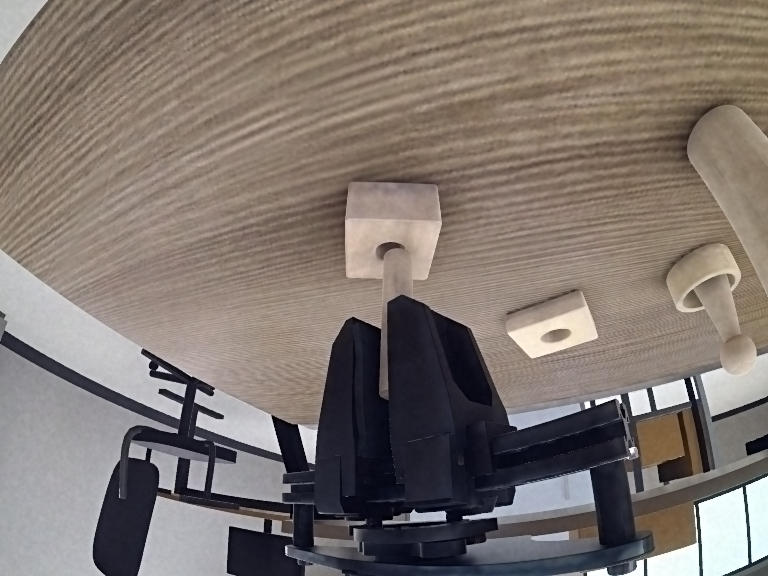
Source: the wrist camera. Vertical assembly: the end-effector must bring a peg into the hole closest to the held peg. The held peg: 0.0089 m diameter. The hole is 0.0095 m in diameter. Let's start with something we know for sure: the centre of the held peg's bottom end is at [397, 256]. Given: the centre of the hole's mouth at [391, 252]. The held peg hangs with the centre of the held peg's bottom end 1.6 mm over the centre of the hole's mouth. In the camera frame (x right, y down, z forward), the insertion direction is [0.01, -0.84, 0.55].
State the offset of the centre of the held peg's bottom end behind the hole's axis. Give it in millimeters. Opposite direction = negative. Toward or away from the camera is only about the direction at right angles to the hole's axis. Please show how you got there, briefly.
Leading end at [397, 256], hole at [391, 252]
Gap along the axis ≈ 1.6 mm
Pushed straight in, it lands at [397, 252]
Its miss has a component of 0.2 px toward the viewer
Scale that way ≈ 1.94 px/mm
Offset = 0.2 / 1.94 = 0.1 mm
Answer: -0.1
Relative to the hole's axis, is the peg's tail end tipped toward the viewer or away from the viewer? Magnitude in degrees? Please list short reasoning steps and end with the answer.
If it were straight, the peg would be seen about 52° from end-on
It's seen about 48° from end-on
Its tail end leans 52 - 48 = 4° toward the viewer, so its leading end points away from the viewer
Answer: 4 deg toward
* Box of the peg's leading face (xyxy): [383, 246, 411, 265]
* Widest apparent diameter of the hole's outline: 30 px
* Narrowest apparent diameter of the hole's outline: 19 px
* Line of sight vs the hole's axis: 52 deg
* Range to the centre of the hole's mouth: 12.2 cm
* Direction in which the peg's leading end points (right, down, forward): [0.03, -0.79, 0.61]
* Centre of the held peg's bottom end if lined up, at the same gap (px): [391, 256]
